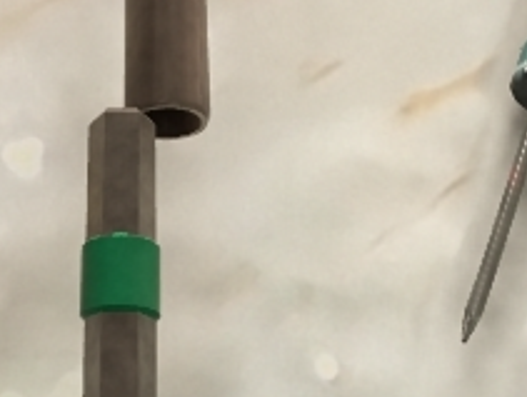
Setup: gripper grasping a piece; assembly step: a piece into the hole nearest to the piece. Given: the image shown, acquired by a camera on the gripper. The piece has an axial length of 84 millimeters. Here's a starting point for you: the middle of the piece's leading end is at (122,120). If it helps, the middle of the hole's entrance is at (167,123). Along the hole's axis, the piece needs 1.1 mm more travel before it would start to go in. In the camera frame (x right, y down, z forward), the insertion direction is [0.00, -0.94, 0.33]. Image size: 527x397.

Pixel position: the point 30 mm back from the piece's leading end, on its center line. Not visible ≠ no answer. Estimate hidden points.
(120,331)

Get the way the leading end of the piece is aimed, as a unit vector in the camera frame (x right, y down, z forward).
[0.00, -0.93, 0.37]

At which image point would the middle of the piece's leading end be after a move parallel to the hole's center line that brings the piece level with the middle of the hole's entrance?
(122,112)

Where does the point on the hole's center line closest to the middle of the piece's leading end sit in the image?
(167,130)

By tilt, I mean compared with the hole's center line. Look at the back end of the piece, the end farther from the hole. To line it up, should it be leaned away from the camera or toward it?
Away

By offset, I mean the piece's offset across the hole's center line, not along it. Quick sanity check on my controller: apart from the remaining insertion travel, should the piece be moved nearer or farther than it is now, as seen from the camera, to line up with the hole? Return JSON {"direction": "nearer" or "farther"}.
{"direction": "farther"}

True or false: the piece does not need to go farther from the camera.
False

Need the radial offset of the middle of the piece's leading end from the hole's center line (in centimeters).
0.72 cm
